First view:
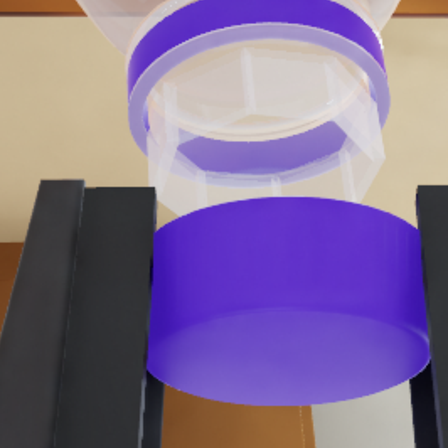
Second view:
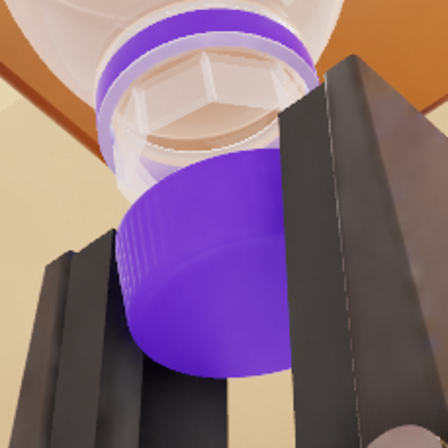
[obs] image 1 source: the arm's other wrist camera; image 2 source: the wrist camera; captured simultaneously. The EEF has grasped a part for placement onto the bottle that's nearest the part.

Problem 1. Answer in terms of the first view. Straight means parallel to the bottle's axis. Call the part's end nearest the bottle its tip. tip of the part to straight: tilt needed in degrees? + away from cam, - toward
+5°

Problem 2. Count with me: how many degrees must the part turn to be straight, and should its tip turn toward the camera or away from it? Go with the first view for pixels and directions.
5 degrees, away from the camera.

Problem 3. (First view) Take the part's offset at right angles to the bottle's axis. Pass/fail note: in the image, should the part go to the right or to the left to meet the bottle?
To the left

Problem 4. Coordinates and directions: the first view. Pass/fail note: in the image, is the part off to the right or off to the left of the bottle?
Off to the right

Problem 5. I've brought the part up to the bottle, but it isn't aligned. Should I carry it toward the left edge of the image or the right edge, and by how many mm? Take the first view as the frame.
The left edge, 1.2 mm

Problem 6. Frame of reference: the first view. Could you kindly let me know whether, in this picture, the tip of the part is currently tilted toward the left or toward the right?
The tip is tilted toward the right.

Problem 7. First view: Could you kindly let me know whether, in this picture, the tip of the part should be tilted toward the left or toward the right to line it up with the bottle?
The tip should be tilted toward the left.

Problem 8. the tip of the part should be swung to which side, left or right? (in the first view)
left

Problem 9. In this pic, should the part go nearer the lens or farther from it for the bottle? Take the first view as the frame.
Nearer

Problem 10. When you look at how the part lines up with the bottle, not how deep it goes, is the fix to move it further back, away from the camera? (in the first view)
No
